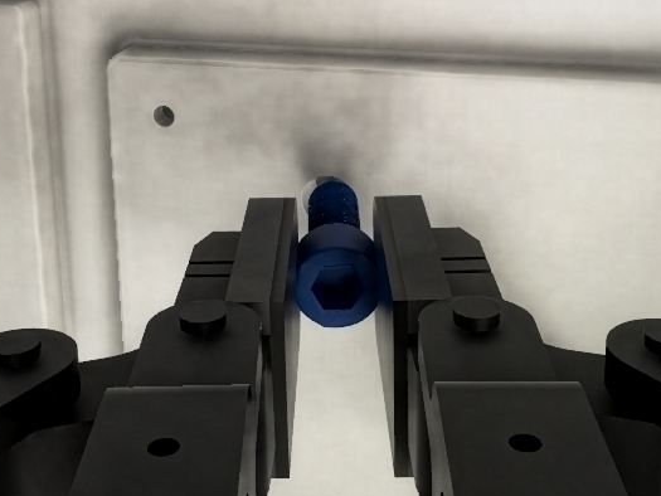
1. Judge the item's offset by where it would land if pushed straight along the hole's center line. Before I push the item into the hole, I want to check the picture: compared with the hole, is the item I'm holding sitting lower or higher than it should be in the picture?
higher
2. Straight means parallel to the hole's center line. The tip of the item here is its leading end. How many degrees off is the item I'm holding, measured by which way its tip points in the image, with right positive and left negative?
-15°
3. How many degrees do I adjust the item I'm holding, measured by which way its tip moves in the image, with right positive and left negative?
15°
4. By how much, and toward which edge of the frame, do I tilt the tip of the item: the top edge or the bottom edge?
2° toward the bottom edge
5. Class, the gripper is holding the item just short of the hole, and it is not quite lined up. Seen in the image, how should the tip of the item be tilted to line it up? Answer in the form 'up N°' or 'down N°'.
down 2°
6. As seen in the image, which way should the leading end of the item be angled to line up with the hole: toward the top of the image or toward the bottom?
bottom
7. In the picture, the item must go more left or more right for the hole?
More left
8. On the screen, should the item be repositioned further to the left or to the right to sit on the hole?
It should be repositioned further to the left.
